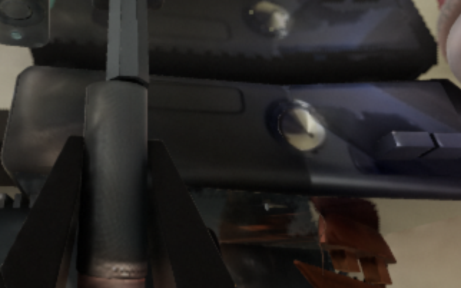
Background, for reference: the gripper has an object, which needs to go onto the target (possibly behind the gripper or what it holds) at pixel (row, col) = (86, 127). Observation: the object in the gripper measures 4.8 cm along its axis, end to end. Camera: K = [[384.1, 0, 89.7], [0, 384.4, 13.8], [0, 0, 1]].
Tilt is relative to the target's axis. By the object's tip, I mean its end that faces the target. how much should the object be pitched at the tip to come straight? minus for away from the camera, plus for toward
-9.5°
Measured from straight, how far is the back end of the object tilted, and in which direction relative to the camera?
9.5°, away from the camera
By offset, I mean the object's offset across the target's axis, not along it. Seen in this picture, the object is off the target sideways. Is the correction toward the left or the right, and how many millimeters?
Toward the right, 3.0 mm
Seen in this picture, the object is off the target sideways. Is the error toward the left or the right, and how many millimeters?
Toward the left, 3.0 mm
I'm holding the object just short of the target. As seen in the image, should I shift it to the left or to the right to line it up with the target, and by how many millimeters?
To the right, 3.0 mm
